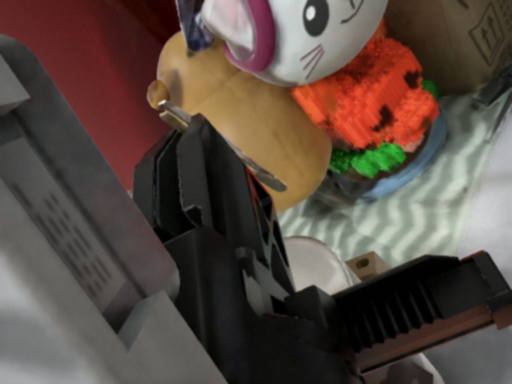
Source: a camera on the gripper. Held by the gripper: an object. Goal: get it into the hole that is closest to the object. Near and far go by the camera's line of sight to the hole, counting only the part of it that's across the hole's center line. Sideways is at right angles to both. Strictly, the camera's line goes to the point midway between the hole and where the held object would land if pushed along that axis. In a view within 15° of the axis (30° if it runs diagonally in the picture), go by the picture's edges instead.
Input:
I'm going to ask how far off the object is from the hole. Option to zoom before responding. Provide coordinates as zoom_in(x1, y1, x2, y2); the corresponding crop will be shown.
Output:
zoom_in(190, 100, 390, 300)
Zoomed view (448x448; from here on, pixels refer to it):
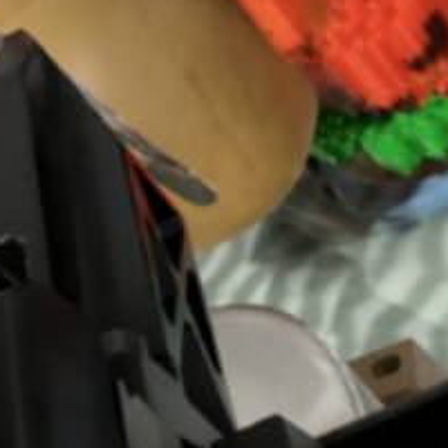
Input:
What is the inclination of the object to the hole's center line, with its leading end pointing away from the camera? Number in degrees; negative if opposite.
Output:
28
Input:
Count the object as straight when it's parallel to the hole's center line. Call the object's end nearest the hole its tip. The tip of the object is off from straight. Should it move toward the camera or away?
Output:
toward
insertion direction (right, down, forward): [0.64, 0.57, 0.52]
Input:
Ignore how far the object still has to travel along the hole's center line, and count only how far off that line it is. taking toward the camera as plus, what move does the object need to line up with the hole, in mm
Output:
+3.8 mm
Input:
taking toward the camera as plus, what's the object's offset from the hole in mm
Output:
-3.8 mm
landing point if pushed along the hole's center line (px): x=377, y=359
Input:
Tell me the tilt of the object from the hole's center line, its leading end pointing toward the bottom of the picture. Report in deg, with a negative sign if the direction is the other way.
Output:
-5
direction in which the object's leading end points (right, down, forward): [0.45, 0.27, 0.85]
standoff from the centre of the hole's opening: 65.4 mm
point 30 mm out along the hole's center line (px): x=315, y=299
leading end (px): x=210, y=200
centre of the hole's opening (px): x=386, y=366
